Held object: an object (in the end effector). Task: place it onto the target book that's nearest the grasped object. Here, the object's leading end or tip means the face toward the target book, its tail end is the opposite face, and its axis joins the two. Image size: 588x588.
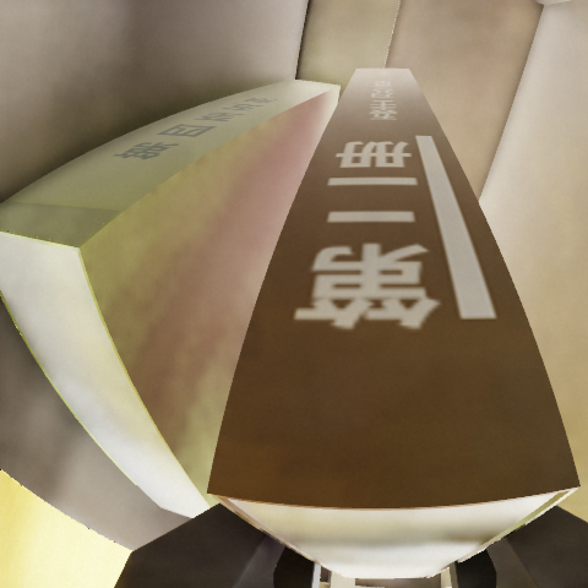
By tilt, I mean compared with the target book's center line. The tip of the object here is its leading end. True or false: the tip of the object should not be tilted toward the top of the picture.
False
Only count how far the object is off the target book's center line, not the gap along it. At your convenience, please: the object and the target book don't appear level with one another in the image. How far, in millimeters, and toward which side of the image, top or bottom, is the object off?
Toward the bottom, 2.8 mm
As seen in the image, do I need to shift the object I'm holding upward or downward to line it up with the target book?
upward
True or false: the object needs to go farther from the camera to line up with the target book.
True
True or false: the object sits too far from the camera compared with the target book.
False
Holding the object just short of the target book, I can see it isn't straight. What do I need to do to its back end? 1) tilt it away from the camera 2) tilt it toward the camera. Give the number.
1
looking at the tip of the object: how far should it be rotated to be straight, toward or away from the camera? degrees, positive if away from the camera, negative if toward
-3.9°
